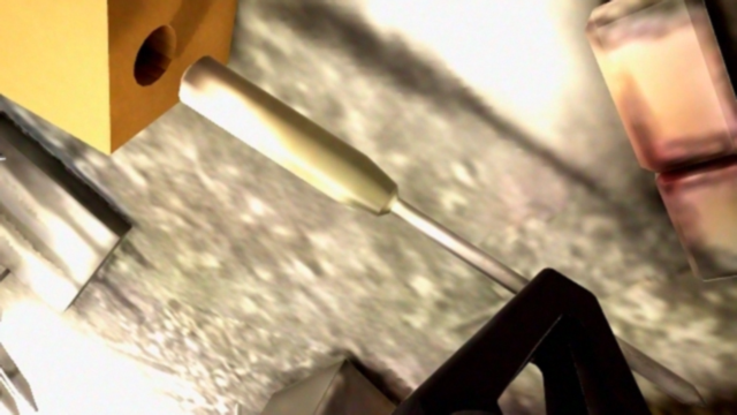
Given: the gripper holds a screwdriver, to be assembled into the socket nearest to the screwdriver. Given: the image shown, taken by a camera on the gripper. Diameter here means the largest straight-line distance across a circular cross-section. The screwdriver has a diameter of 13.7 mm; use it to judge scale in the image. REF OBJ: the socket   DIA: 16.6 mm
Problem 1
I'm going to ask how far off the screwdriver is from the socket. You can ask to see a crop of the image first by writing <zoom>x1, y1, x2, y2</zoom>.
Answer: <zoom>80, 0, 390, 310</zoom>
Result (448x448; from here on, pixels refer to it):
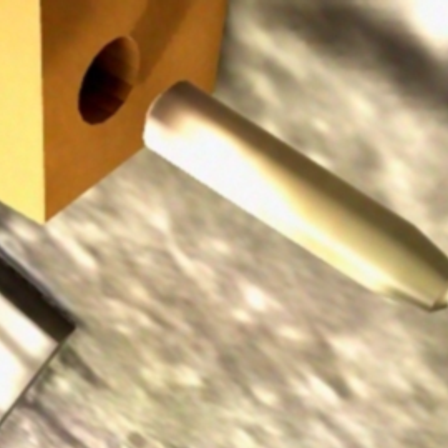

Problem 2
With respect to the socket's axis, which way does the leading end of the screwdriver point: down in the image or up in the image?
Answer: up

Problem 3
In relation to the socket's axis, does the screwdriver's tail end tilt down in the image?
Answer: yes

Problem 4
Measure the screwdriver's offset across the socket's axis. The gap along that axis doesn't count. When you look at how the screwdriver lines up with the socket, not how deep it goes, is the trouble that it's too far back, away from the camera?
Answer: Yes

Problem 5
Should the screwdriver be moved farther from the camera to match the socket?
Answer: No
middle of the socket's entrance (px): [110, 81]
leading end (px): [159, 108]
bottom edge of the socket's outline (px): [87, 123]
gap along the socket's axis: 8.4 mm
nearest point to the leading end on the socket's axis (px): [150, 103]
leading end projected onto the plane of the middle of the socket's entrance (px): [120, 86]
